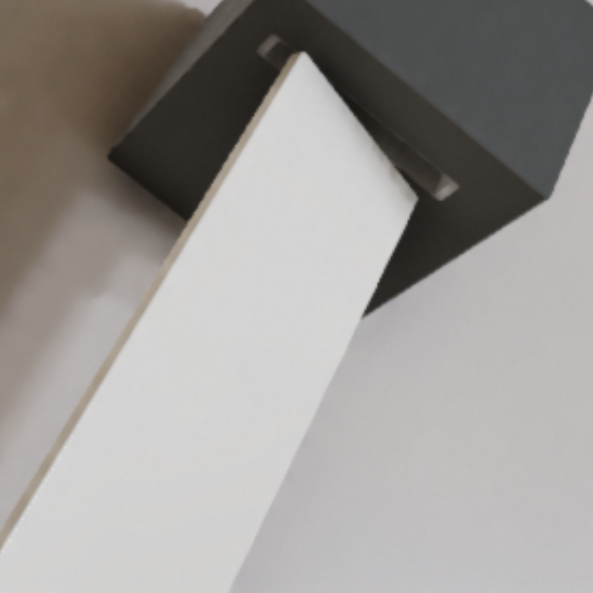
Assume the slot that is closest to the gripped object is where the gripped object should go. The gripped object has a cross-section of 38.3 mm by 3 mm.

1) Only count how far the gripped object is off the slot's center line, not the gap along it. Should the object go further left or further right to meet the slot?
left
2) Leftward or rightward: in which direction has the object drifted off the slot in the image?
Rightward
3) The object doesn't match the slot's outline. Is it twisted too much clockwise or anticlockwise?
clockwise
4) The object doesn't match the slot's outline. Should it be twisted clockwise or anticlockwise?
anticlockwise
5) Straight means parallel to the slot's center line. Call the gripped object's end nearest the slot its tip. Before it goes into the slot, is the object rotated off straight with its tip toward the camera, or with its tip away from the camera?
It's rotated with its tip toward the camera.
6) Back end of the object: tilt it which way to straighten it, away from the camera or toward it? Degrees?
Toward the camera, 2°
